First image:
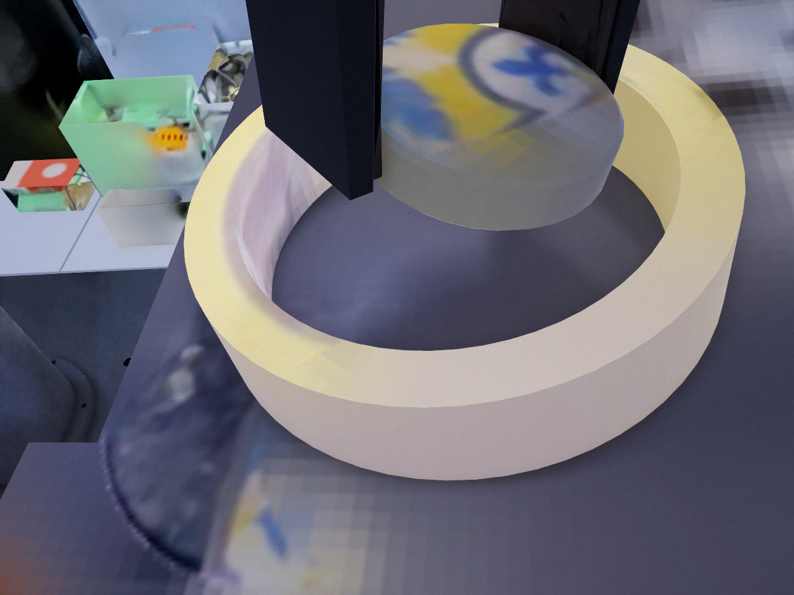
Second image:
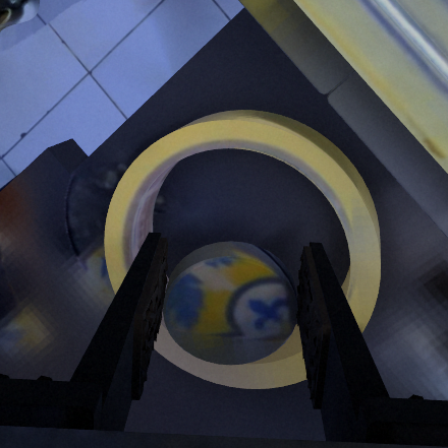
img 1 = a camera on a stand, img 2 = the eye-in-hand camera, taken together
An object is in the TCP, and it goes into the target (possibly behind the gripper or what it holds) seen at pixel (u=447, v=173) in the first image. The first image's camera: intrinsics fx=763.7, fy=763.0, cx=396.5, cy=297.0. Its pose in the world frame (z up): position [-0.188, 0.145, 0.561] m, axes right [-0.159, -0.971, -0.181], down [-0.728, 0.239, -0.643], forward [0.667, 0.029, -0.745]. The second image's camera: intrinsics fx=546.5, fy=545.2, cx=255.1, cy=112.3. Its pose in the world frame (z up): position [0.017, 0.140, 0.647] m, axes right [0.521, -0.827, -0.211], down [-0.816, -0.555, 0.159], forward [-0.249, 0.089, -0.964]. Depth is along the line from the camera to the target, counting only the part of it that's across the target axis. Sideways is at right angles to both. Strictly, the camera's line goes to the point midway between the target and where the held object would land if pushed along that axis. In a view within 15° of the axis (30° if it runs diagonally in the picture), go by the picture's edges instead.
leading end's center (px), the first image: [476, 148]
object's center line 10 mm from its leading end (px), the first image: [489, 98]
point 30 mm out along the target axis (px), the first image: [422, 25]
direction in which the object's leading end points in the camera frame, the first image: [-0.12, 0.65, 0.75]
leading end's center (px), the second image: [231, 292]
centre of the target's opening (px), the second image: [235, 259]
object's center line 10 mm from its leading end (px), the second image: [230, 312]
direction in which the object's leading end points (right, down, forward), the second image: [-0.02, -0.35, 0.94]
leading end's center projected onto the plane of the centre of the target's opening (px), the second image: [237, 280]
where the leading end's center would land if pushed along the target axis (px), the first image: [482, 187]
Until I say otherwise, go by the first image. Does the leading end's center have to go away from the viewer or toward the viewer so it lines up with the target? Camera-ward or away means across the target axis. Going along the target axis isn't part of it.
away
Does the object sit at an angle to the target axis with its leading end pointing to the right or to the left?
left
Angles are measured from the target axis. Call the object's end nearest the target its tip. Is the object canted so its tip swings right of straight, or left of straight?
Left
